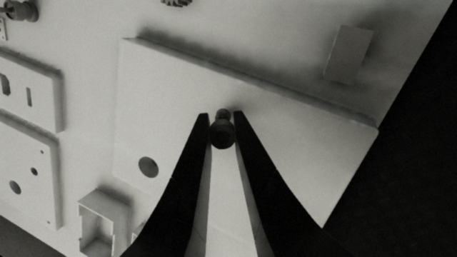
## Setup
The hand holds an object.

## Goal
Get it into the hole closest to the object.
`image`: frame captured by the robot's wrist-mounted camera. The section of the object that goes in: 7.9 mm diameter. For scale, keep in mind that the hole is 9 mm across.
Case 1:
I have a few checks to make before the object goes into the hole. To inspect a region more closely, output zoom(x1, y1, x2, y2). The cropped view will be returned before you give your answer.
zoom(150, 70, 250, 170)
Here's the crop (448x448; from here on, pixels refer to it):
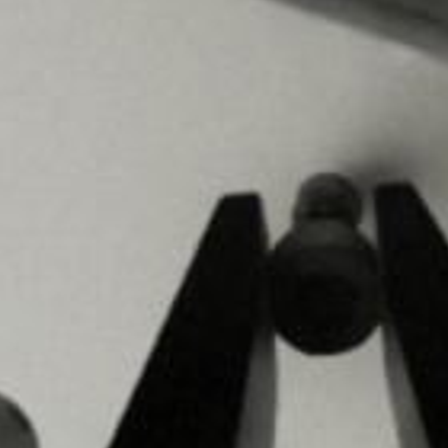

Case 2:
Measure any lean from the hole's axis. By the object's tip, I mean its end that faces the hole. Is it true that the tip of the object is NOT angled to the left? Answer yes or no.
no

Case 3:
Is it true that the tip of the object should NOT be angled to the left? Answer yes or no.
yes
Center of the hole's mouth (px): (329, 207)
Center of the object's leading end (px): (322, 216)
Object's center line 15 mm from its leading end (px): (323, 257)
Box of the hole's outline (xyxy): [297, 173, 363, 240]
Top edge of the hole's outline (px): (329, 172)
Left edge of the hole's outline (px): (296, 203)
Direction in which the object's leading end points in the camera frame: [-0.03, -0.34, 0.94]
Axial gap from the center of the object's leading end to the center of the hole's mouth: 3.5 mm
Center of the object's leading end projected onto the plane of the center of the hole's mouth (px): (332, 208)
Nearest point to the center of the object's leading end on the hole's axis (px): (319, 215)
